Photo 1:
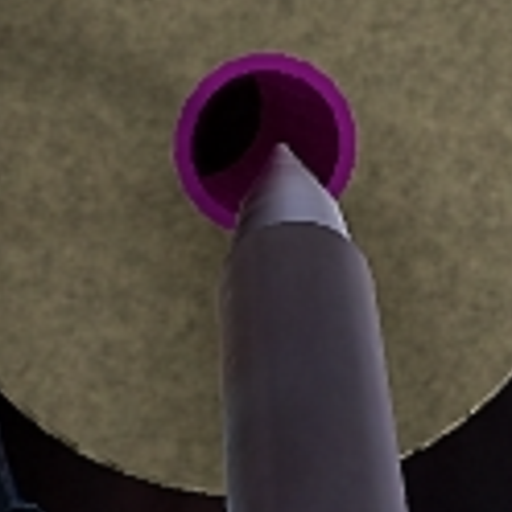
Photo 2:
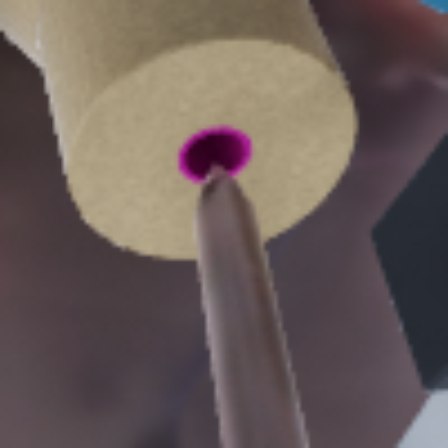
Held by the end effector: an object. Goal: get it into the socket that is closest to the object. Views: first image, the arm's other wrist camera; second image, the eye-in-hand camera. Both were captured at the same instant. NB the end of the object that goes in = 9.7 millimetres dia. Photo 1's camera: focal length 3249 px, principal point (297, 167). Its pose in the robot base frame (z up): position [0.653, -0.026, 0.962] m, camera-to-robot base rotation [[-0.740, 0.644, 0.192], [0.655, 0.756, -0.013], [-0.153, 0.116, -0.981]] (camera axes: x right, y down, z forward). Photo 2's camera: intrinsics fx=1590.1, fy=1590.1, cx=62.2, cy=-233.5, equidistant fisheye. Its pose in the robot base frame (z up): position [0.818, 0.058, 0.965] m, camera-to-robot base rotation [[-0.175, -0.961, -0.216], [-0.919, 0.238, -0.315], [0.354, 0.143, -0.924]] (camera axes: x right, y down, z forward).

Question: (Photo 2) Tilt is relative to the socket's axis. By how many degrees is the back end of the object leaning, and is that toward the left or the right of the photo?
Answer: 3°, toward the left.

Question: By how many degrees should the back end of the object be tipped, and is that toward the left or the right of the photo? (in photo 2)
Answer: 3°, toward the right.

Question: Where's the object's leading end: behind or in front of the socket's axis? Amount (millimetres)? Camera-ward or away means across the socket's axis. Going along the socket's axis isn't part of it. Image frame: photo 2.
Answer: Behind, 0.3 mm

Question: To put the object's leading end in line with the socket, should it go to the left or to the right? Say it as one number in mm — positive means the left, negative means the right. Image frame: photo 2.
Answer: -0.5

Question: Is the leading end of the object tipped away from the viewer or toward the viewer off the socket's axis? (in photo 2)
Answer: Away
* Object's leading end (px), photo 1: (280, 149)
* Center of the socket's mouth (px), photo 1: (265, 145)
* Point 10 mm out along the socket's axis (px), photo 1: (299, 162)
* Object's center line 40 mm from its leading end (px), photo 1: (311, 447)
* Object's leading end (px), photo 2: (215, 165)
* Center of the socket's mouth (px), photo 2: (214, 155)
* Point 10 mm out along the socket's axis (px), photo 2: (228, 195)
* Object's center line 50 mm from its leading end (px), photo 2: (240, 308)
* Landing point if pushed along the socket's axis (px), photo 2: (212, 157)
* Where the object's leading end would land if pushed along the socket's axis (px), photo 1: (273, 146)

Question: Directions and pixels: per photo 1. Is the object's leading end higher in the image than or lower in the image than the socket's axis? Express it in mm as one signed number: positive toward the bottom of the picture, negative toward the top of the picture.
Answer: 0.1
